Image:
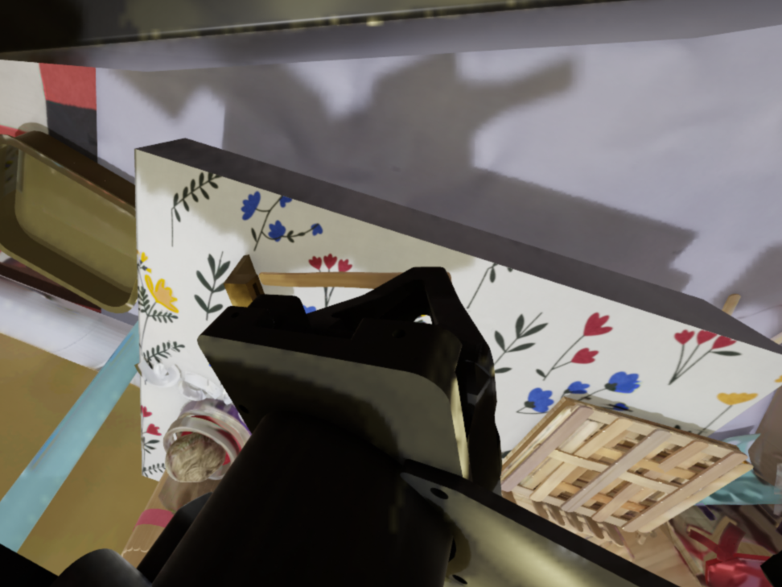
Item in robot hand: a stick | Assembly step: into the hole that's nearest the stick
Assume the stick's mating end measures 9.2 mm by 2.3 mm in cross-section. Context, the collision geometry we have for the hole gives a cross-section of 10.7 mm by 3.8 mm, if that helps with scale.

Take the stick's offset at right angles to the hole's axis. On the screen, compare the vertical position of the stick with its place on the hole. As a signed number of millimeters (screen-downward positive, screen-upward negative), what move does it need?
+7.8 mm
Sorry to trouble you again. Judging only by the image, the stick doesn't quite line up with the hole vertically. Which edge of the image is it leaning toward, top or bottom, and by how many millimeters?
Top, 7.8 mm
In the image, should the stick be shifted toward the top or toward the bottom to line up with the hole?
Toward the bottom
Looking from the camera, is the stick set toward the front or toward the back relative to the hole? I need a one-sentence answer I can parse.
It is set toward the front.
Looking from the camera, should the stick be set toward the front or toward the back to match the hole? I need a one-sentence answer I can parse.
It should be set toward the back.
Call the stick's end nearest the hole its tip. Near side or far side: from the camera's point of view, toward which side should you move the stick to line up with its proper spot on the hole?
Far side
